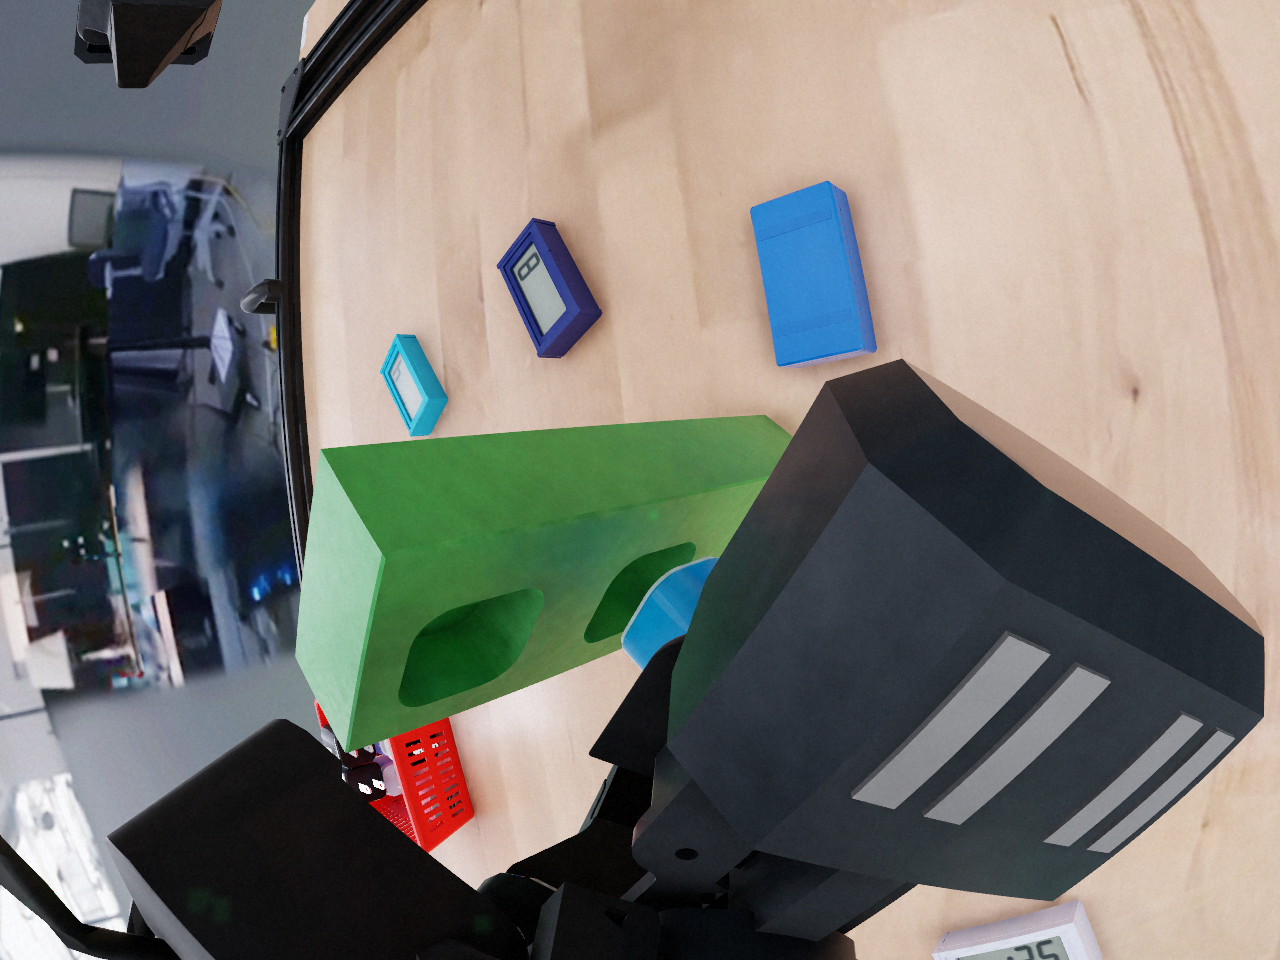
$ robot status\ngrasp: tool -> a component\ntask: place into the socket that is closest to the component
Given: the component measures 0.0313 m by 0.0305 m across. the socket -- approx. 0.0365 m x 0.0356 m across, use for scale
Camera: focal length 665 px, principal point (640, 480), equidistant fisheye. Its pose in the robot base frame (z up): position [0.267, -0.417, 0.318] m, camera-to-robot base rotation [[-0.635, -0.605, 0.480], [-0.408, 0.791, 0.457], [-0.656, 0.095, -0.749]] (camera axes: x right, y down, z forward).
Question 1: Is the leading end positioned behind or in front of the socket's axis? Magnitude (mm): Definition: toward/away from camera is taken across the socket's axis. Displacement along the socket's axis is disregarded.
11.7 mm in front

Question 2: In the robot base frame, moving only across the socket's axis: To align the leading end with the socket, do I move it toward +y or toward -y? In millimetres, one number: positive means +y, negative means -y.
10.5

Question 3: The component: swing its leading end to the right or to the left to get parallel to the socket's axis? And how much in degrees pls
1.5° right
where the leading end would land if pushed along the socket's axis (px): (641, 571)
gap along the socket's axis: 10.5 mm

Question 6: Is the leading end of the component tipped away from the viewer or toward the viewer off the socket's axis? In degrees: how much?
1.2° toward

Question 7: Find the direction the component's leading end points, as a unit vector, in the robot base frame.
[1.00, 0.01, 0.03]

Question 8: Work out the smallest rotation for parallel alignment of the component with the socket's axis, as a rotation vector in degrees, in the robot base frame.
[0, 2, 0]

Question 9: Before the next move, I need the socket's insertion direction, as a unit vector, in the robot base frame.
[1.00, 0.00, 0.00]
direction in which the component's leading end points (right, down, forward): [-0.66, -0.60, 0.46]

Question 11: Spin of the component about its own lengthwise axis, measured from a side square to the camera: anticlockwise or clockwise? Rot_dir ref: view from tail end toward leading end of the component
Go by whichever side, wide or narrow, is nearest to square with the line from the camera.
anticlockwise
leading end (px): (666, 597)

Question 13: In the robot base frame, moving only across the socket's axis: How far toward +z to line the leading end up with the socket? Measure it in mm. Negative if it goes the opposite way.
-6.7

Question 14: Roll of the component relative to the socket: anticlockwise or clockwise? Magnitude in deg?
2.4° clockwise

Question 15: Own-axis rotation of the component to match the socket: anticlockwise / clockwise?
anticlockwise
